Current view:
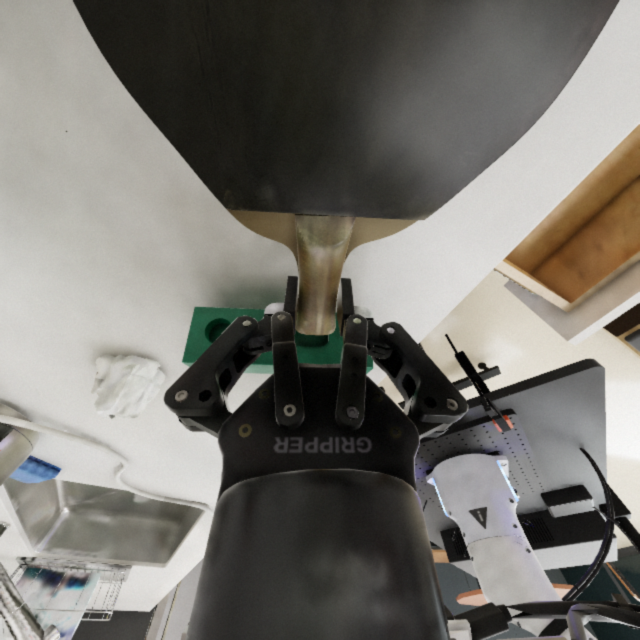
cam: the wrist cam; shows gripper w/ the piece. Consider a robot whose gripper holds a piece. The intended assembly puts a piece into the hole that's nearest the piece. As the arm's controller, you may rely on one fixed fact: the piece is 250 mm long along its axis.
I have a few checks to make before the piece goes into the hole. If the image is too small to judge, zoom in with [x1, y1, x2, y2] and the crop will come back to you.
[220, 170, 410, 360]
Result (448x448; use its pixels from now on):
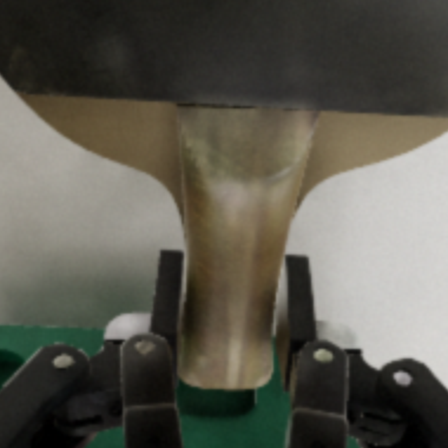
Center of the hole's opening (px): [211, 386]
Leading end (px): [222, 364]
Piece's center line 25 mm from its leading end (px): [227, 319]
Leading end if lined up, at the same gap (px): [212, 365]
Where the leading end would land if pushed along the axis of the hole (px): [220, 386]
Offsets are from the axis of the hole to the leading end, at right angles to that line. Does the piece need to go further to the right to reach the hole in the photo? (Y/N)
N
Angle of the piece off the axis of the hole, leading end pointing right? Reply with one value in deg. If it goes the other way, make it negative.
0
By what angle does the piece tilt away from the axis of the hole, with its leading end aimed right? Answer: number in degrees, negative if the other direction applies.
0
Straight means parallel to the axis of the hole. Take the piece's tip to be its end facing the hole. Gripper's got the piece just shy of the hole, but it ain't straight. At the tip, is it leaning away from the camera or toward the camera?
Toward
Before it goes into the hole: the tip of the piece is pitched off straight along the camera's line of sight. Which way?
Toward the lens
